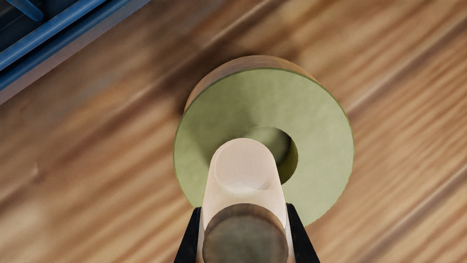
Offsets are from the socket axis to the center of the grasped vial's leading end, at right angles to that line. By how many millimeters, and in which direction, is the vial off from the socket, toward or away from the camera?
1.2 mm away from the camera
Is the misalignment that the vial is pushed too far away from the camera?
Yes
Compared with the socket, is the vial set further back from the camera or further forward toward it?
Further back
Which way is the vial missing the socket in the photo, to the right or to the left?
It's missing it to the left.
